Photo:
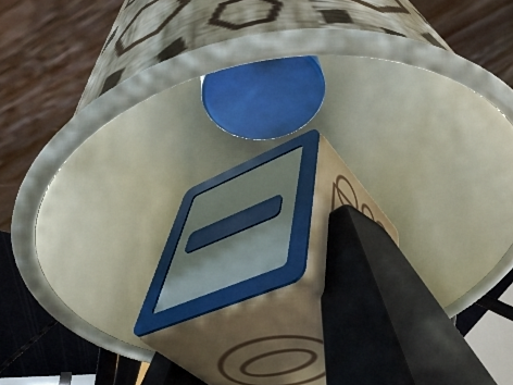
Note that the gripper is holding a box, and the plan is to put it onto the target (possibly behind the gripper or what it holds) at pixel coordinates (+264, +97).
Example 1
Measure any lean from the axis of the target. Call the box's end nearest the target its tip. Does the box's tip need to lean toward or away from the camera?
It needs to lean toward the camera.

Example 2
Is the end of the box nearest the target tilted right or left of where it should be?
right

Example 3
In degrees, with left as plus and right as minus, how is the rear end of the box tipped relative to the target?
+10°

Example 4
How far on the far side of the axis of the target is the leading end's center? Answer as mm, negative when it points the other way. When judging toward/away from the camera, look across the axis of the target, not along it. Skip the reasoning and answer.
0.4

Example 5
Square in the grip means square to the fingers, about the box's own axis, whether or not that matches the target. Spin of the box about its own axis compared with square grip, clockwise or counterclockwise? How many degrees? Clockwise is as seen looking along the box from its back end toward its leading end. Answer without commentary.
10° clockwise

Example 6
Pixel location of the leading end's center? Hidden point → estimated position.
(295, 210)

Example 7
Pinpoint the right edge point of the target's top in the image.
(326, 87)

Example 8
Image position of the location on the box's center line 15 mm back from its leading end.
(291, 278)

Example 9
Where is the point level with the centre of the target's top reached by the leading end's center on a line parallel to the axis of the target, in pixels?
(275, 96)
